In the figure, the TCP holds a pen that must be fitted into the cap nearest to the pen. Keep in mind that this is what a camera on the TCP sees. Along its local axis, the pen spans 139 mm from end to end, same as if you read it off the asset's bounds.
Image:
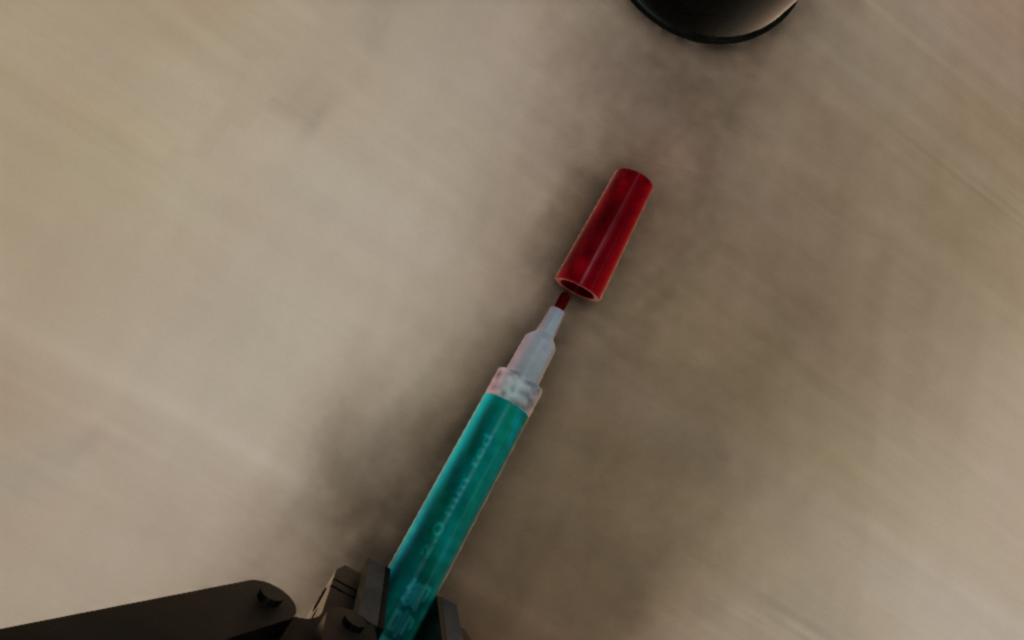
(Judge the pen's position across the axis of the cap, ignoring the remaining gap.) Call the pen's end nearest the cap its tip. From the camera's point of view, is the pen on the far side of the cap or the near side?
The far side
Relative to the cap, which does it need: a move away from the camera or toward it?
toward
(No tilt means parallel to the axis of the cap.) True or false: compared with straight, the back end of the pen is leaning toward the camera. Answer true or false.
true
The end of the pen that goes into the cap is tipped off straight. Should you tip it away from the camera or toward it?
toward
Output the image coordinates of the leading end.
[567, 293]
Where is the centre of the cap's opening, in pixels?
[577, 289]
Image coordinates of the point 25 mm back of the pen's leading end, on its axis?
[533, 355]
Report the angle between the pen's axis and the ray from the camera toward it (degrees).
66.0
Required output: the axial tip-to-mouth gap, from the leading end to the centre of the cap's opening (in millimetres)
2
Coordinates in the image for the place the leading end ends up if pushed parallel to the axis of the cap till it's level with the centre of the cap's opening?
[569, 288]
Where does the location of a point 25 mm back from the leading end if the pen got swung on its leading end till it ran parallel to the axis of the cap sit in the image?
[532, 358]
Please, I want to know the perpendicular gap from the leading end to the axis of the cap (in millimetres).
4
